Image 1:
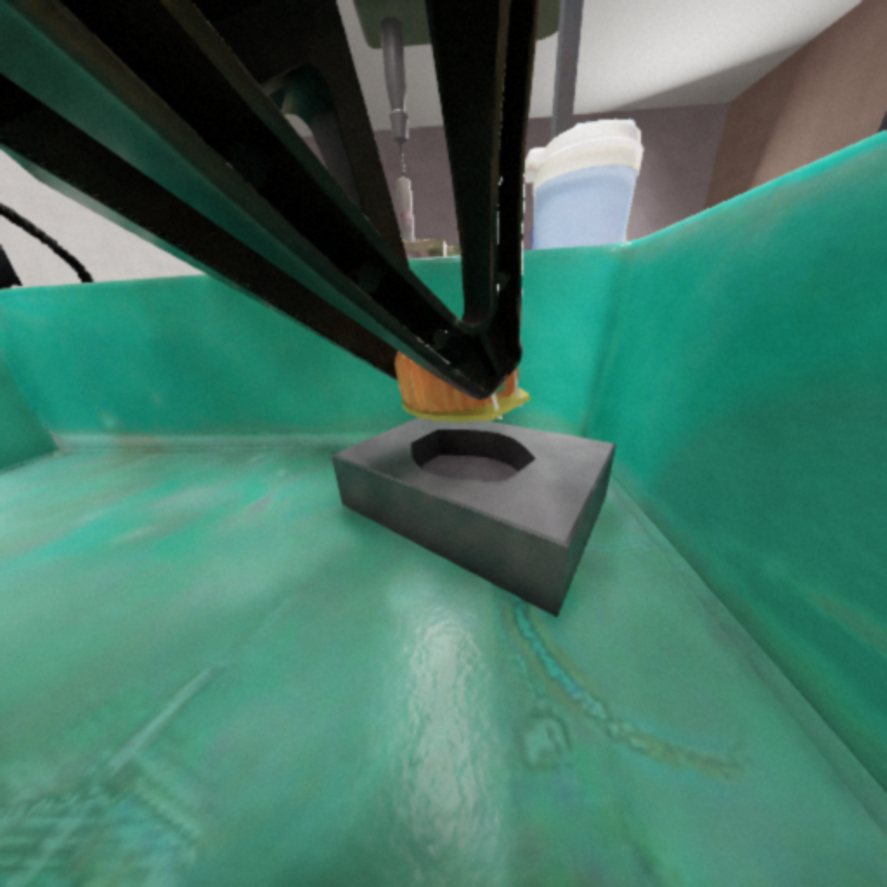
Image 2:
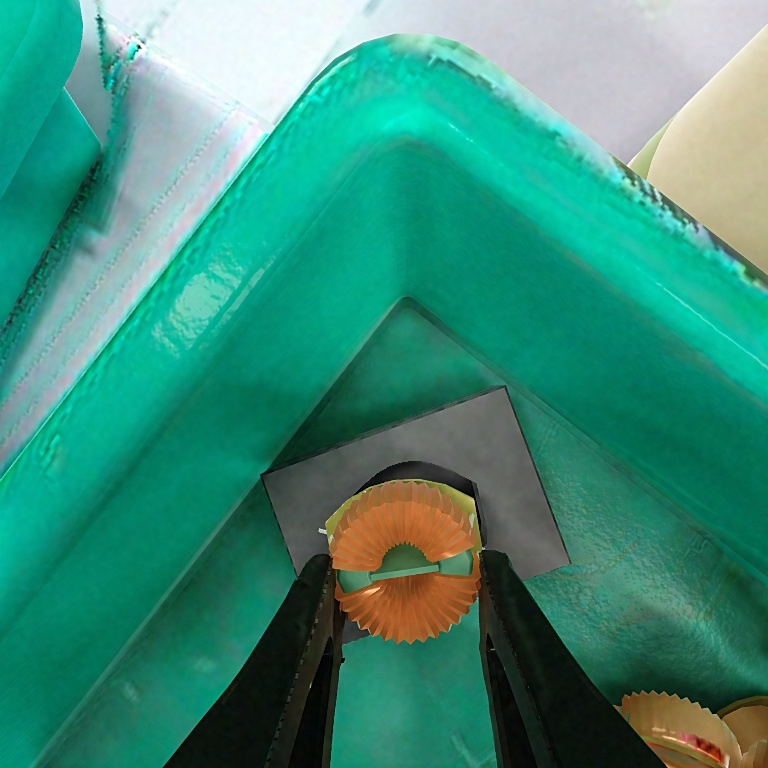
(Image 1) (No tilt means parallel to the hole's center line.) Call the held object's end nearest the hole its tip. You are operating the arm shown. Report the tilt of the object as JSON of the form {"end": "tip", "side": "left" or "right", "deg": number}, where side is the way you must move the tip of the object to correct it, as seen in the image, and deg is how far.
{"end": "tip", "side": "left", "deg": 5}
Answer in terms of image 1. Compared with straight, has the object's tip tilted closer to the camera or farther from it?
Farther from the camera.
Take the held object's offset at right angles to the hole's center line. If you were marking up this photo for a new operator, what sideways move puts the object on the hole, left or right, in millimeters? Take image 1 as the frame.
Right, 2 mm
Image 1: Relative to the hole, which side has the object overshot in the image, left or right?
Left
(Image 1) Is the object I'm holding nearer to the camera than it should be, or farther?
It's farther than it should be.
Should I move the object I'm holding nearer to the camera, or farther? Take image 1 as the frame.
I should move it nearer.
